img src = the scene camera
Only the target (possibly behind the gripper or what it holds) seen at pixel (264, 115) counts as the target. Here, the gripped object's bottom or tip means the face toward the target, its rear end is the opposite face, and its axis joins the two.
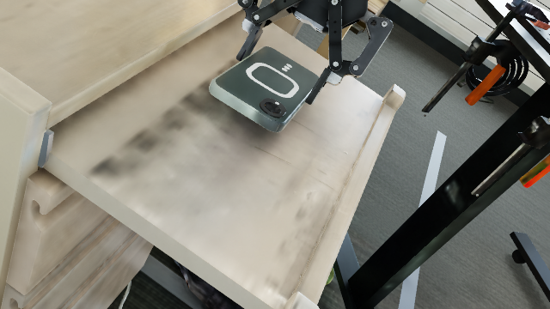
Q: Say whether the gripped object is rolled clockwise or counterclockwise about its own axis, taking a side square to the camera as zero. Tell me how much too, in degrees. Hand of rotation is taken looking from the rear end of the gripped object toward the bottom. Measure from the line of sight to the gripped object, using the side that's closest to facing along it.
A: Clockwise, 9.1°

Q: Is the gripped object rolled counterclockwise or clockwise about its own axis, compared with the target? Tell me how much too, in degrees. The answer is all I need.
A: Clockwise, 0.2°

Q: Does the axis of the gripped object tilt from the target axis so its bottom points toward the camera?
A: Yes

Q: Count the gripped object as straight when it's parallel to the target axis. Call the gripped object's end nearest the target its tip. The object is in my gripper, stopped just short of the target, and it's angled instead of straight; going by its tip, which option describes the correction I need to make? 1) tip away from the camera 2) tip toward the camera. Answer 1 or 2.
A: 1

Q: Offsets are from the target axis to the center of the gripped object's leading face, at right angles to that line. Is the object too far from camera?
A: Yes

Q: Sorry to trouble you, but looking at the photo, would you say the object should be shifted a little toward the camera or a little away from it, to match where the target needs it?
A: toward

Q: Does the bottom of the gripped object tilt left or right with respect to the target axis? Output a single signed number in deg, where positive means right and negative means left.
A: 2.6

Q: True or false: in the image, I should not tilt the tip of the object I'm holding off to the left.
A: False

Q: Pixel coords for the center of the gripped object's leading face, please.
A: (268, 88)

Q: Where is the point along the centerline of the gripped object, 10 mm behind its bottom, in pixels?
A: (273, 80)

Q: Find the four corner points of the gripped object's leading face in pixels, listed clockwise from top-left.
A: (203, 91), (262, 51), (319, 86), (277, 136)

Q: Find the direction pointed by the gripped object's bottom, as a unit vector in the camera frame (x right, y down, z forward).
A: [-0.42, 0.74, 0.52]

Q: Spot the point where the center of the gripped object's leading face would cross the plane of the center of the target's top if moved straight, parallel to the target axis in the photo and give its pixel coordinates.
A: (262, 99)
